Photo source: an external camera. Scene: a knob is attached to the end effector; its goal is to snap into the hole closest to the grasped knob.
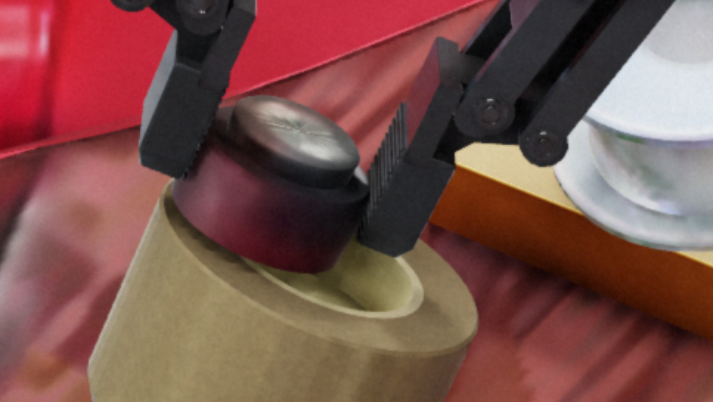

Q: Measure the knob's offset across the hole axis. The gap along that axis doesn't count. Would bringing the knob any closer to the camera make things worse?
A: Yes
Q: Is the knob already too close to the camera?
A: Yes
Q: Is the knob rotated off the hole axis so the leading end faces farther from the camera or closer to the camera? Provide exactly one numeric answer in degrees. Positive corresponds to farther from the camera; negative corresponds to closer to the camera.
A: -0.2
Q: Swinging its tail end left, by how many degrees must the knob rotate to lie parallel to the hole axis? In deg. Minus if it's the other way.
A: 1.1
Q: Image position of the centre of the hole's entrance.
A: (321, 256)
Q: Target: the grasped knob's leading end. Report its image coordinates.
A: (255, 222)
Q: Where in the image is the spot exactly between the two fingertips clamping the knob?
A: (268, 195)
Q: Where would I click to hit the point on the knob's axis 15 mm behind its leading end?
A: (293, 141)
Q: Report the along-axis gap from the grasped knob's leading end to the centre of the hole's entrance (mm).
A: 2 mm
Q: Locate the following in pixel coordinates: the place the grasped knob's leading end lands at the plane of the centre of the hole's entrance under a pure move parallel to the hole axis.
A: (251, 232)
